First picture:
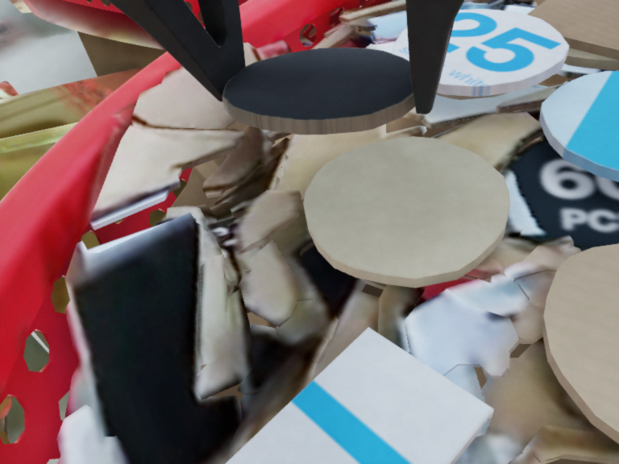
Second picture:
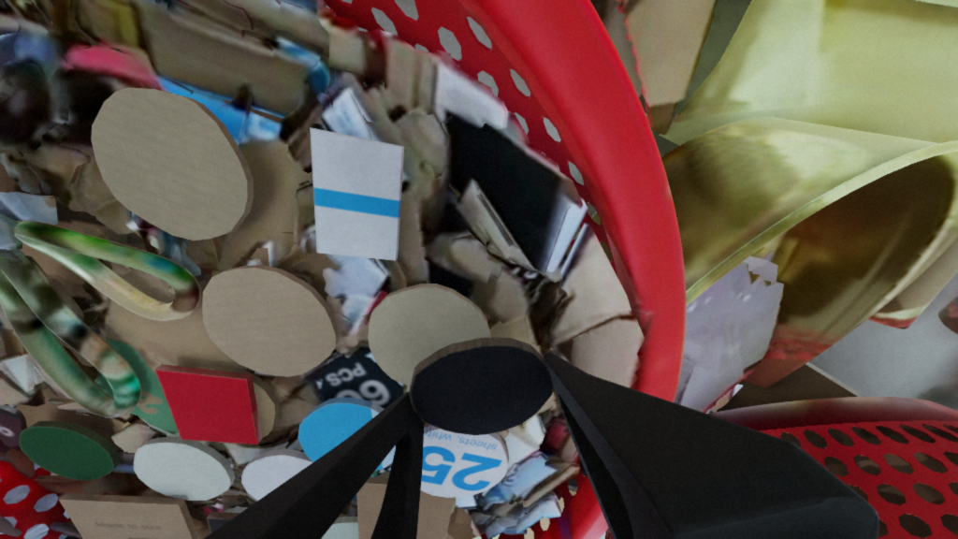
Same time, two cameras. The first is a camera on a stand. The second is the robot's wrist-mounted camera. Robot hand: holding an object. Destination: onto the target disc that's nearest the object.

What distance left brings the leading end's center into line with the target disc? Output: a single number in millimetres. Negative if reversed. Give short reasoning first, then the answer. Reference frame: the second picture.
Leading end at (481, 386), target disc at (429, 342)
Gap along the axis ≈ 29.6 mm
Pushed straight on, it lands at (479, 340)
Its miss has a component of 49.8 px right
Scale that way ≈ 2.06 px/mm
Offset = 49.8 / 2.06 = 24.2 mm
So: +24.2
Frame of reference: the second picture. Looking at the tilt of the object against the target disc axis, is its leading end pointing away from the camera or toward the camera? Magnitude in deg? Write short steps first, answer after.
If it were straight, the object would be seen about 45° from end-on
It's seen about 54° from end-on
Its tail end leans 54 - 45 = 9° away from the camera, so its leading end points toward the camera
So: 9 deg toward
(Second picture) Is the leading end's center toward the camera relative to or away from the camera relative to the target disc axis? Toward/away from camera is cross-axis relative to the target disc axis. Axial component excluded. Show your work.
The second picture: leading end at (481, 386), target disc at (429, 342)
The first picture: leading end at (323, 92), target disc at (404, 198)
Let g be the gap along the axis, d the offset away from the second picture's camera, and s the offset to the right in the second picture
s ≈ 24.2 mm
In the second picture it looks 12.6 mm out along the axis: 0.61 g + 0.78 d - 0.11 s = 12.6
In the first picture it looks -21.8 mm across the axis (right is positive): 0.58 d - 0.82 s = -21.8
Solving: g = 29.3 mm, d = -3.4 mm
So: Toward
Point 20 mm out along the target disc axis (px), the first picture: (404, 142)
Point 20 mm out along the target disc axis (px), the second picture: (422, 372)
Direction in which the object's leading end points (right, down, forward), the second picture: [-0.08, -0.51, 0.85]
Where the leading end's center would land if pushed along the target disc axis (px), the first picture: (333, 175)
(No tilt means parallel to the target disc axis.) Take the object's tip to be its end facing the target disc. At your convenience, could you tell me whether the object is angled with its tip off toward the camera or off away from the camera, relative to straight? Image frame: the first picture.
Toward
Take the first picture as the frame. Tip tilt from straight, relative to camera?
9° toward the camera.
